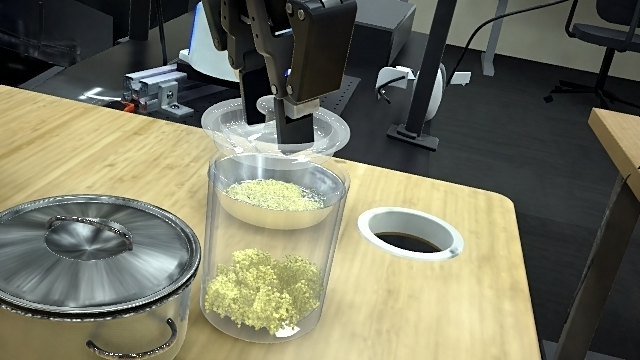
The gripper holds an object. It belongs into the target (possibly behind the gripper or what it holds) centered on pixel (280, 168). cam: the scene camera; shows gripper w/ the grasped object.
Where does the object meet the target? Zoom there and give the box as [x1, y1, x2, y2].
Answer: [140, 0, 430, 290]
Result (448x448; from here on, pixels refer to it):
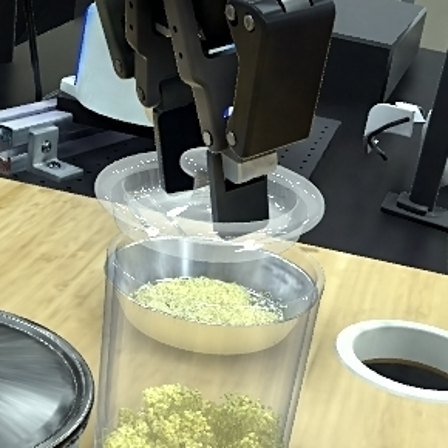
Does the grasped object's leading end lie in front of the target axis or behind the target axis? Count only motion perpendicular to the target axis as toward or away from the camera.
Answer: behind
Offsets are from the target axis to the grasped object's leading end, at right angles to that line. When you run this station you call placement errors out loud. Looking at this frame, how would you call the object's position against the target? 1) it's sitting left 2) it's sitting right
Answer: 1
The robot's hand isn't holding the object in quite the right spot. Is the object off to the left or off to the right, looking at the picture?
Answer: It's off to the left.
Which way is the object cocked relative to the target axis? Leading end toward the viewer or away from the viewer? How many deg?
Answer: away, 3 deg
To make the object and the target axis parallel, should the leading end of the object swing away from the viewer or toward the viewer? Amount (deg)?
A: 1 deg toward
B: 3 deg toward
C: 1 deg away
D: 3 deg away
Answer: B
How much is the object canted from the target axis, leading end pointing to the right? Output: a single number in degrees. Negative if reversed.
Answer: 2
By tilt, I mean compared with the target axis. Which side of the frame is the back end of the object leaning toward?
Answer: Left
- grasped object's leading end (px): (208, 224)
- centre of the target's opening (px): (217, 259)
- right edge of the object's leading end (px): (300, 234)
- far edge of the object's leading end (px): (213, 190)
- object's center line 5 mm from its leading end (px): (209, 212)
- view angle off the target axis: 68 deg
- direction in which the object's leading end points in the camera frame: [-0.11, 0.89, 0.43]
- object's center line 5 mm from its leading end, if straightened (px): (209, 212)
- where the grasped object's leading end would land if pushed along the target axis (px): (205, 244)
